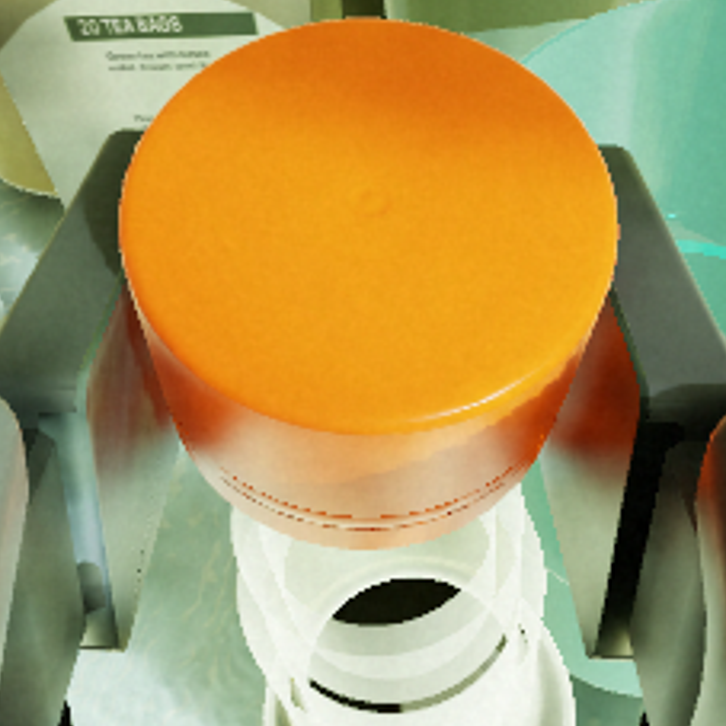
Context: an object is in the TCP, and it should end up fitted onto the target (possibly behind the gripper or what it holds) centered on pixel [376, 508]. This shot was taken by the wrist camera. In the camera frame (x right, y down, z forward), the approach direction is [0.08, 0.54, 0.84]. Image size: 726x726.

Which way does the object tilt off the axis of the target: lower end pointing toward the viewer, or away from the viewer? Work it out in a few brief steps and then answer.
Lower end at (364, 359)
20 mm back along its center line: (369, 220)
If it were straight, that would be at (335, 201)
The difference has a component of 22.7 px toward the viewer
At about 12.08 px/mm, that's 22.7 / 12.08 = 1.9 mm
Its top leans asin(1.9 / 20) = 5° that way, so its lower end points away from the viewer
Answer: away
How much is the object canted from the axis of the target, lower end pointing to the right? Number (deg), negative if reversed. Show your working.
Lower end at (364, 359)
20 mm back along its center line: (369, 220)
If it were straight, that would be at (335, 201)
The difference has a component of 29.3 px to the right
At about 15.53 px/mm, that's 29.3 / 15.53 = 1.9 mm
Its top leans asin(1.9 / 20) = 5° that way, so its lower end points to the left
Answer: -5
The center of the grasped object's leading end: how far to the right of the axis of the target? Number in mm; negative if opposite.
1.3
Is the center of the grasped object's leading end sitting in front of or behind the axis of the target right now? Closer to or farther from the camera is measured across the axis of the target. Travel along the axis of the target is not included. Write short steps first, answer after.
Lower end at (364, 359), target at (376, 508)
Gap along the axis ≈ 14.3 mm
Pushed straight on, it lands at (378, 439)
Its miss has a component of 67.1 px away from the viewer
Scale that way ≈ 10.09 px/mm
Offset = 67.1 / 10.09 = 6.7 mm
Answer: behind
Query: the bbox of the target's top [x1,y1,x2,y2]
[230, 381, 523, 655]
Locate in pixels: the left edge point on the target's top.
(230, 536)
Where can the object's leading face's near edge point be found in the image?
(399, 549)
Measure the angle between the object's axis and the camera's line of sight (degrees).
27°
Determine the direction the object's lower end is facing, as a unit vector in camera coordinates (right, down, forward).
[-0.03, 0.47, 0.88]
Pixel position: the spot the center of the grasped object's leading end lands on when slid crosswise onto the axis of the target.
(361, 435)
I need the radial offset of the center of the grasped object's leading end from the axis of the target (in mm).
6.8 mm
